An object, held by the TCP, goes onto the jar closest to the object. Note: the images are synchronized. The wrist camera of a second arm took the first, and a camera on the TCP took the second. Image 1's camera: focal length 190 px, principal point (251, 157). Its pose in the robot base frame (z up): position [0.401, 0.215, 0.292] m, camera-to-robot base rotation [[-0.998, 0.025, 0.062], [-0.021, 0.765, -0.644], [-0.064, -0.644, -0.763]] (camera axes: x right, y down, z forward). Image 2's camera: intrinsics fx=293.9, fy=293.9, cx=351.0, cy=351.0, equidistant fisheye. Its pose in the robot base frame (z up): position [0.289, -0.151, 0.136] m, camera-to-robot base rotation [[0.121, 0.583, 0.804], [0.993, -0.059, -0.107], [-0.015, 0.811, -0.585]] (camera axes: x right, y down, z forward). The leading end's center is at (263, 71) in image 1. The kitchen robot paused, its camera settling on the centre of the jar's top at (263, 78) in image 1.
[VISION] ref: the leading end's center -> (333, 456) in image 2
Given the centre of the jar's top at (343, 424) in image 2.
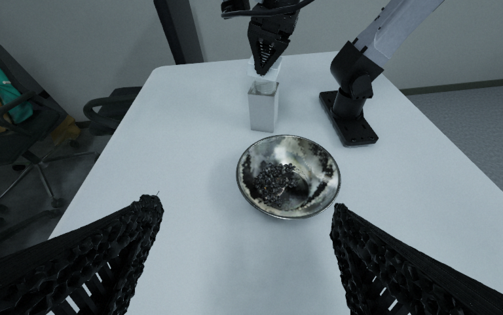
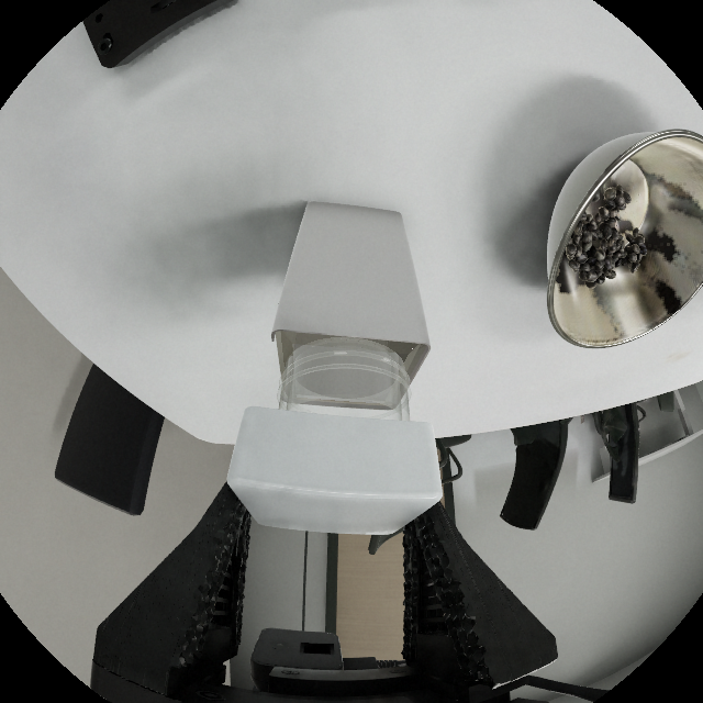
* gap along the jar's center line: 13.5 mm
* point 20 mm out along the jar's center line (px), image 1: (263, 69)

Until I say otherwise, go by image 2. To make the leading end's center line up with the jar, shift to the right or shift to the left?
right

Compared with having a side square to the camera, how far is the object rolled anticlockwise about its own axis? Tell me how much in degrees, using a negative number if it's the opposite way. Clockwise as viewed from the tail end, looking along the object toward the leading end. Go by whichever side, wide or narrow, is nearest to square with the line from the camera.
-3
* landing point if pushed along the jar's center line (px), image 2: (334, 423)

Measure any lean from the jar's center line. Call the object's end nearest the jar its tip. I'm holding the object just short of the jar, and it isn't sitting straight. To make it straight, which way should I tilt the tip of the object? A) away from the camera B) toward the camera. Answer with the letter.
B

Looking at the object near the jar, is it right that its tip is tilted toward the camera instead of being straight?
No
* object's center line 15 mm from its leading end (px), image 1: (264, 64)
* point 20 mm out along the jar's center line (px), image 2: (342, 473)
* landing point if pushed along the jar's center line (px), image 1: (263, 78)
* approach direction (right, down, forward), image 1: [0.06, 0.64, 0.76]
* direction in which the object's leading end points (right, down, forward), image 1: [-0.10, 0.63, 0.77]
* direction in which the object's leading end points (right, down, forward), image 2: [0.02, -0.71, 0.71]
